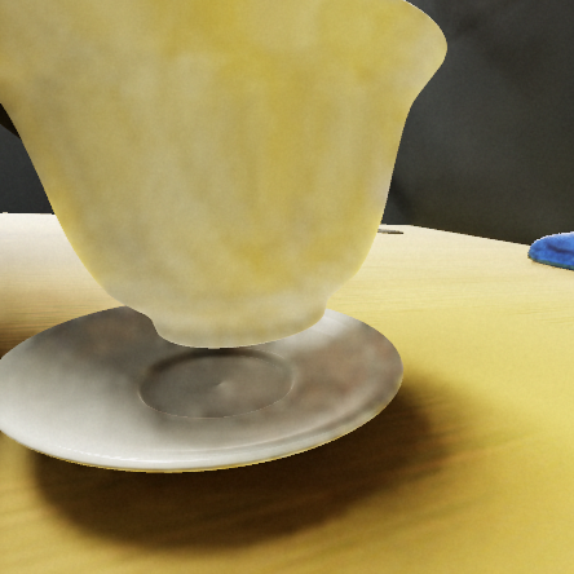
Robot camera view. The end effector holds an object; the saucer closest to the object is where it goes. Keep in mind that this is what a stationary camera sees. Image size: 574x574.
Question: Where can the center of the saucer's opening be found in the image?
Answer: [222, 343]
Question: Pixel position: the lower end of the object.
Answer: [244, 316]
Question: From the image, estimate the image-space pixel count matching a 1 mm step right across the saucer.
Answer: 4.1
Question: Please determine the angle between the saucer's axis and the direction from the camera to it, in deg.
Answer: 69
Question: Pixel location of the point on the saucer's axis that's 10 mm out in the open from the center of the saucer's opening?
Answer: [223, 305]
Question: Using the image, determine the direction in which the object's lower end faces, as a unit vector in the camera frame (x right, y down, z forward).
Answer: [0.04, 0.99, 0.14]
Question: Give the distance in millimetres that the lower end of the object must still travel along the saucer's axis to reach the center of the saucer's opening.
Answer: 10.9 mm
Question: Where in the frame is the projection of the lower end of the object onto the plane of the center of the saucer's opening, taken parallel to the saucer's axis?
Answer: [242, 362]
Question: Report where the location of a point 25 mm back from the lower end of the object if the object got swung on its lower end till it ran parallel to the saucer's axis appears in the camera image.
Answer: [248, 205]
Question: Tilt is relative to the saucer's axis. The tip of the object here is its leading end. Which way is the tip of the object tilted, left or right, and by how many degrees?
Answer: Right, 6 degrees
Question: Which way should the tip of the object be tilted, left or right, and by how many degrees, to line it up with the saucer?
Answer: Left, 6 degrees
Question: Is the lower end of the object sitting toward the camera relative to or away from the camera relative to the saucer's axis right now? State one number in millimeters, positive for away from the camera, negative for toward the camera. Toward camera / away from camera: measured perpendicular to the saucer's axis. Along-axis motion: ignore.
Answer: -12.4
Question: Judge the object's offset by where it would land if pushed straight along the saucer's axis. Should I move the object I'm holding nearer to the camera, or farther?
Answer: I should move it farther.
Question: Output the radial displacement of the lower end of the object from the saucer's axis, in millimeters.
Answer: 13.4
